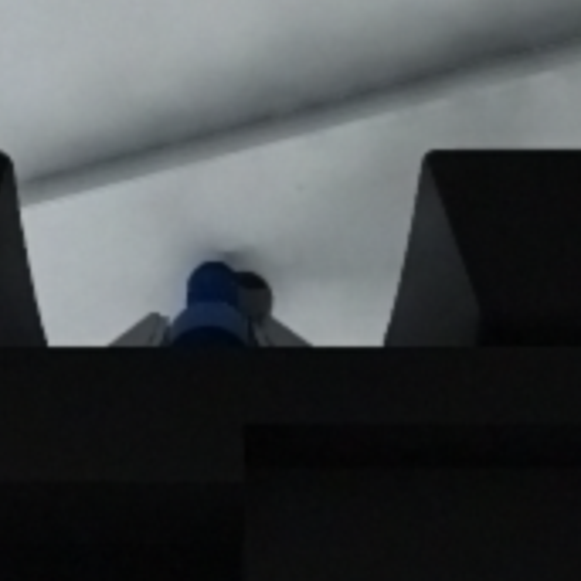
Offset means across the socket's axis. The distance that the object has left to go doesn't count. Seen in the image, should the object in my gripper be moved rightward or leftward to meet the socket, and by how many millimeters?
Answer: Rightward, 5.2 mm

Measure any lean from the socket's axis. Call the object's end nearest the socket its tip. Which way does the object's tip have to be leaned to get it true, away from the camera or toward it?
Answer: Toward

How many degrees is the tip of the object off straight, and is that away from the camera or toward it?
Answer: 3°, away from the camera

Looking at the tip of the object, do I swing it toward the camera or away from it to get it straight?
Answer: Toward

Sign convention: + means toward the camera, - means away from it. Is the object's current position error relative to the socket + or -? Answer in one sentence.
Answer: The error is +.

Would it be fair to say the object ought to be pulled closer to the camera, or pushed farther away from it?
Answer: pushed

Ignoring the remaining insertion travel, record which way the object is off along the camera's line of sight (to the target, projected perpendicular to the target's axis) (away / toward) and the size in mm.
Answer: Toward, 1.7 mm

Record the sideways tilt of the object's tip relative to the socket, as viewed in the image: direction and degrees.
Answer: Left, 5°
